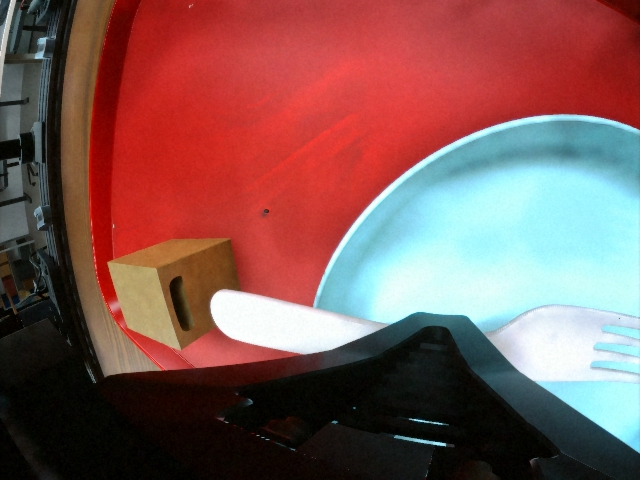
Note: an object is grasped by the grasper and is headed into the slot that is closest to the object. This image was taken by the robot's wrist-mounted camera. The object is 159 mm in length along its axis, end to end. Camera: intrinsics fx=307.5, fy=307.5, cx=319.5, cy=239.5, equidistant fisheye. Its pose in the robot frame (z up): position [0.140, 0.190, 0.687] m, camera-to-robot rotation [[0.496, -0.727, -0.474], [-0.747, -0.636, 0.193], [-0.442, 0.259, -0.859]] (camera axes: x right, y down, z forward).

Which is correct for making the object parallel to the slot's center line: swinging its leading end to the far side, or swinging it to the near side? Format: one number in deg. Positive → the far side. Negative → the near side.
-1
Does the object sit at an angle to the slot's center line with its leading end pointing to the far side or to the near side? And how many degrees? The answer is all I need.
1° to the far side
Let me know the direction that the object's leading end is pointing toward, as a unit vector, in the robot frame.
[-0.66, 0.75, -0.01]
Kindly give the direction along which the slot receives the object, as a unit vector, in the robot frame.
[-0.66, 0.75, 0.00]
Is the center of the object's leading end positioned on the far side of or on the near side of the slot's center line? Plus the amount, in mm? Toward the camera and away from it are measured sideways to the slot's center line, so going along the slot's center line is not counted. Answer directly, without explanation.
6.5 mm to the far side
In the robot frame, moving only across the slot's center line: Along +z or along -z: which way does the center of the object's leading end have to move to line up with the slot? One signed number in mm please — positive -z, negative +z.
-5.5
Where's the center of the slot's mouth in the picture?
(181,305)
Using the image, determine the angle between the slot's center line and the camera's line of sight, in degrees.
38
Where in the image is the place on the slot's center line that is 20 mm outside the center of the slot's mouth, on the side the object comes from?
(211,312)
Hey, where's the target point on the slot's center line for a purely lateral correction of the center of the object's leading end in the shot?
(202,310)
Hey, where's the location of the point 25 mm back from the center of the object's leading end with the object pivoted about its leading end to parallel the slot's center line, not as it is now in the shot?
(259,320)
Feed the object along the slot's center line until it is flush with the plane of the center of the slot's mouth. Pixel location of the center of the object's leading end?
(192,307)
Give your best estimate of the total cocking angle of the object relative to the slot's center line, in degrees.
1
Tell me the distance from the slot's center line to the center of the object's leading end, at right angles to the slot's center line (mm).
6.5
